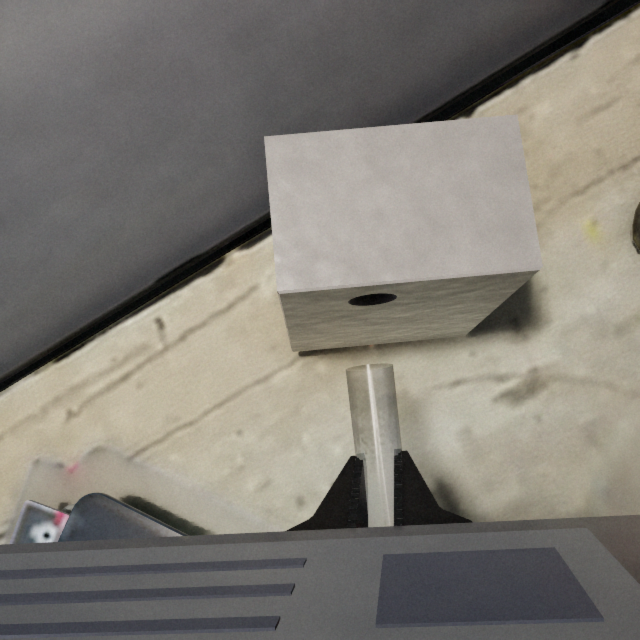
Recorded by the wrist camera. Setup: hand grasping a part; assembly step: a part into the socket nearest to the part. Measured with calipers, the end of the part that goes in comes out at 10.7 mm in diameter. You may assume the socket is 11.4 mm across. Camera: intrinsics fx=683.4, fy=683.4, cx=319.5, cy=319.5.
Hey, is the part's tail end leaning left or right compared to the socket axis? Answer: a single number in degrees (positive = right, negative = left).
0
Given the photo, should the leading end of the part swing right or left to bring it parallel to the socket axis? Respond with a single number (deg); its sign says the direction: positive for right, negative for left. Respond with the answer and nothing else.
0
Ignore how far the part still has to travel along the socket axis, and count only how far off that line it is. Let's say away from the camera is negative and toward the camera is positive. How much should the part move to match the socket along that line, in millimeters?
-1.6 mm
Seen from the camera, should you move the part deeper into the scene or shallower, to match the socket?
Deeper
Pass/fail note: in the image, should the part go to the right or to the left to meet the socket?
To the right
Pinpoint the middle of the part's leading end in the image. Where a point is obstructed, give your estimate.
x=369, y=367
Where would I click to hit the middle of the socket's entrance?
x=372, y=299
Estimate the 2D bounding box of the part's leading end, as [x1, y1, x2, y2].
[345, 363, 393, 371]
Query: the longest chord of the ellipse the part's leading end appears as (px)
48 px
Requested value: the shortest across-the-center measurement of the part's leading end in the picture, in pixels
6 px
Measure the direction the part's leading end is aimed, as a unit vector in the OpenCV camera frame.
[-0.10, -0.97, 0.20]
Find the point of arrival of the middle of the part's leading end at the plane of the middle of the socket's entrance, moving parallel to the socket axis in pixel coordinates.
x=361, y=299
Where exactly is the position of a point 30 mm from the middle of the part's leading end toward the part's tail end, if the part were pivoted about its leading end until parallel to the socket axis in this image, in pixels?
x=384, y=503
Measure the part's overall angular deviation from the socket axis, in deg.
0°
